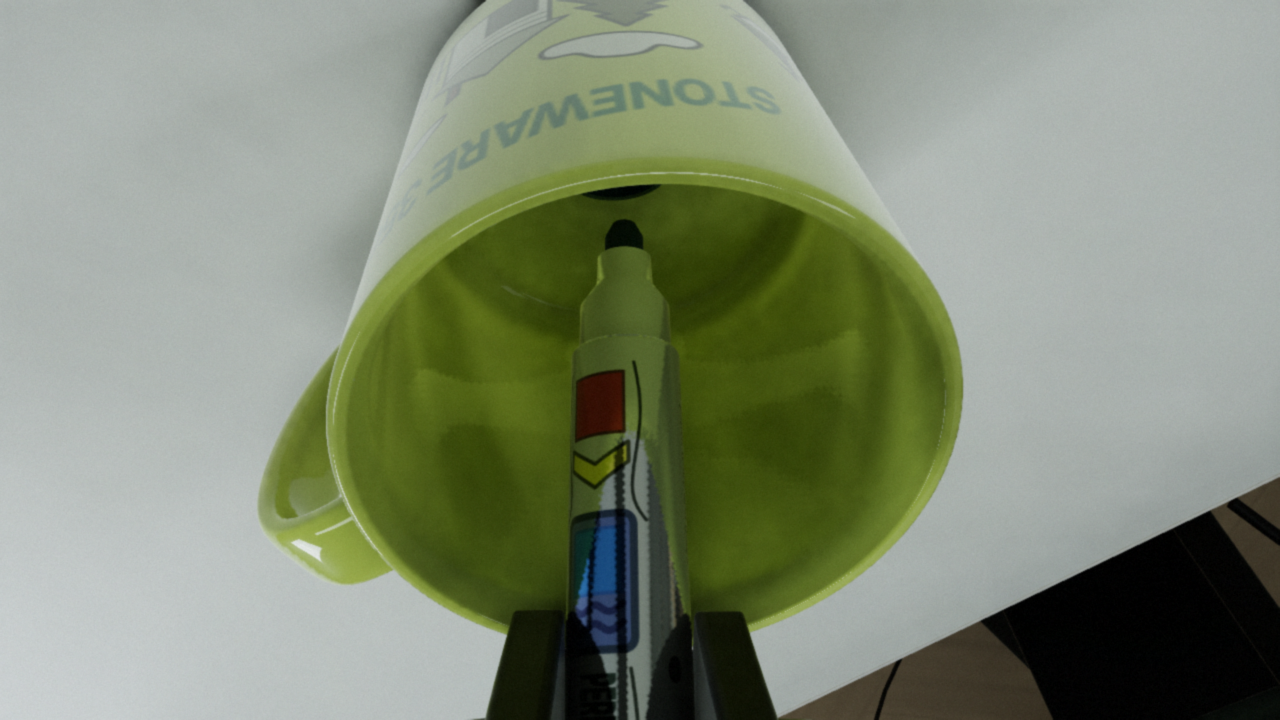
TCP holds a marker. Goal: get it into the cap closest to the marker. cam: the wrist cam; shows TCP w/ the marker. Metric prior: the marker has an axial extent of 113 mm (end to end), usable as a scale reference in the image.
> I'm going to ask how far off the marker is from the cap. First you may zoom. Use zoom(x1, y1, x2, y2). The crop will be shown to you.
zoom(490, 100, 800, 410)
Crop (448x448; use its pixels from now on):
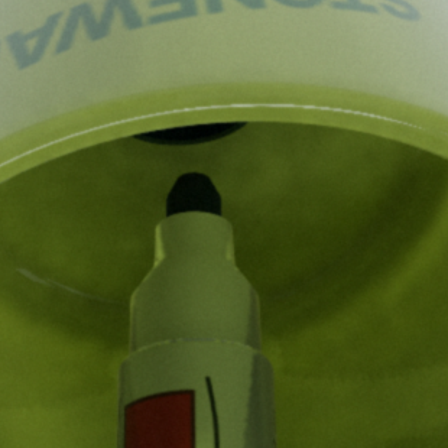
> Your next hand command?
Swing the marker's back end 3 degrees to the right and 4 degrees away from the viewer, pivoting on its leading end. Shift the marker 3 mm away from the viewer. Then slide it straight in.
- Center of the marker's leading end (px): (193, 175)
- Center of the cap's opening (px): (184, 109)
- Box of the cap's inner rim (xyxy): [122, 76, 246, 140]
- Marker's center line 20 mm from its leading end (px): (195, 331)
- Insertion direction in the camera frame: [-0.08, -0.94, 0.33]
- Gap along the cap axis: 11 mm
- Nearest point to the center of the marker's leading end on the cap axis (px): (190, 188)
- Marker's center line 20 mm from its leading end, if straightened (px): (206, 334)
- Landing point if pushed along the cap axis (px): (187, 95)
